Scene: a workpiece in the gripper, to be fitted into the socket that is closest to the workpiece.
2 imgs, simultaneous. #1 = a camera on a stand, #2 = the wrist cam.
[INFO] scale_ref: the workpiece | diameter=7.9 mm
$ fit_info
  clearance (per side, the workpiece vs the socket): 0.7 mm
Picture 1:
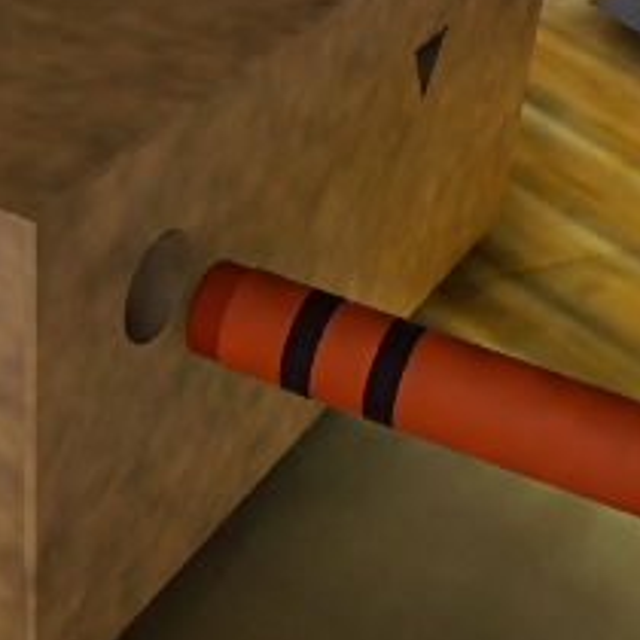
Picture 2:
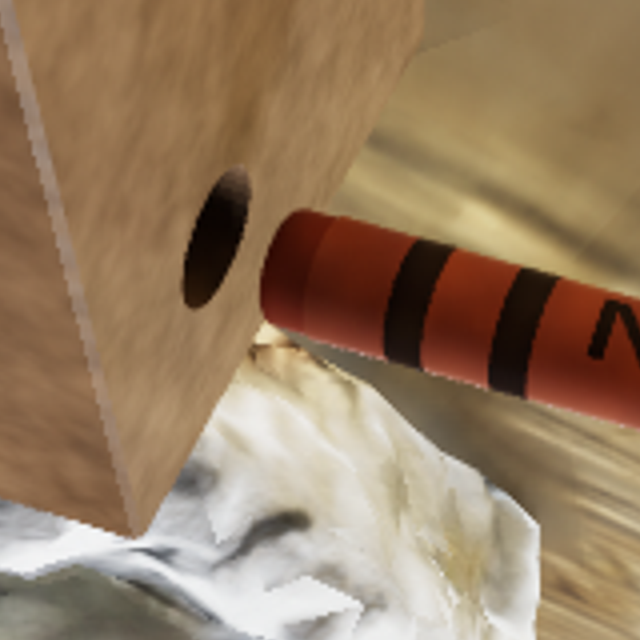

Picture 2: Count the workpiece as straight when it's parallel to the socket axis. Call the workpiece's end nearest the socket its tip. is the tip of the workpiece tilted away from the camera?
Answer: yes
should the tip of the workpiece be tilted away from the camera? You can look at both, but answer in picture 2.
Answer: no
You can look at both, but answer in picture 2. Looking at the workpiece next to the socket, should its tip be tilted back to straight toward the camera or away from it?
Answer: Its tip should be tilted back toward the camera.
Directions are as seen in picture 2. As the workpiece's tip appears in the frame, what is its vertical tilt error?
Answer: Tip tilted down
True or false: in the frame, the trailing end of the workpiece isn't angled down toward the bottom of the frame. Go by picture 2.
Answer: True
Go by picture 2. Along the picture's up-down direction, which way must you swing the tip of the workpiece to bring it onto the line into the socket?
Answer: Upward
